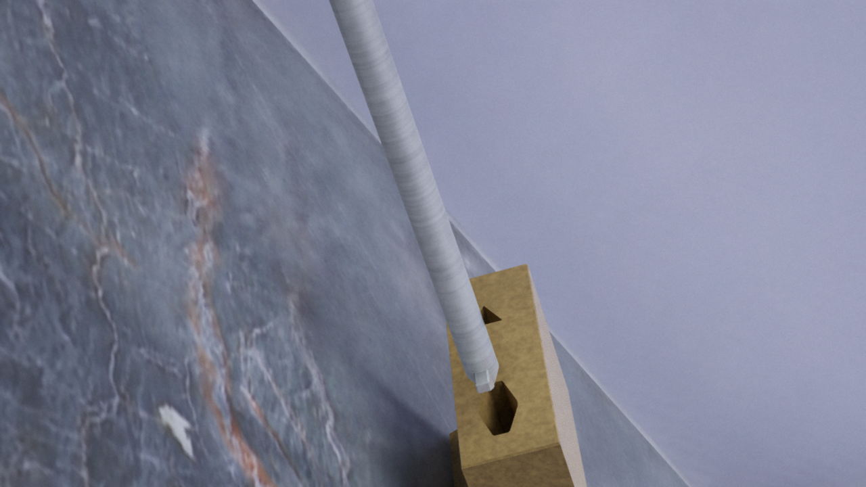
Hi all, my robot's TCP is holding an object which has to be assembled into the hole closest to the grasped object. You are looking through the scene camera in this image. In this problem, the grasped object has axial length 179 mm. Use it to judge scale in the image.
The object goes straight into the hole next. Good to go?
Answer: Yes. It's lined up and straight, so slide it straight in.
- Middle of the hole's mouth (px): (497, 407)
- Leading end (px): (487, 383)
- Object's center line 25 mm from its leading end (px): (455, 292)
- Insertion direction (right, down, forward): [0.28, 0.76, 0.59]
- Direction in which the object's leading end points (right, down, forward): [0.27, 0.76, 0.58]
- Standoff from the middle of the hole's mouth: 7.3 mm
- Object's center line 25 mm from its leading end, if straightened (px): (454, 293)
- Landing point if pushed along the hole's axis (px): (496, 407)
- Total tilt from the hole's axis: 1°
